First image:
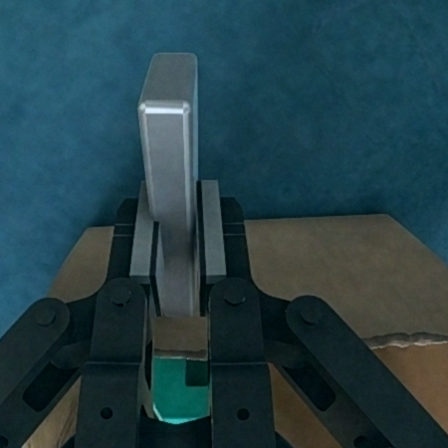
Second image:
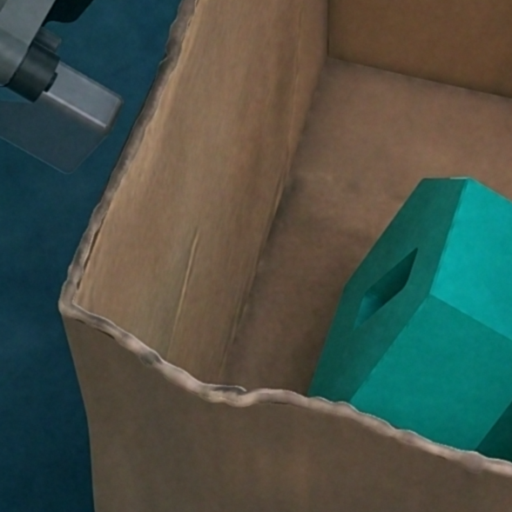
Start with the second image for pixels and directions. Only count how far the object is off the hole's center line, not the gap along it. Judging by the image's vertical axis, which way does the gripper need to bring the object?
Up
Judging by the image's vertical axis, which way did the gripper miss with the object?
Down
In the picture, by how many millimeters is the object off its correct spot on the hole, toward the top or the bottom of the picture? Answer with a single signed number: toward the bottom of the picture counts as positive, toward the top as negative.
+2.7 mm
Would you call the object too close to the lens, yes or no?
Yes
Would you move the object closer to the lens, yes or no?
No
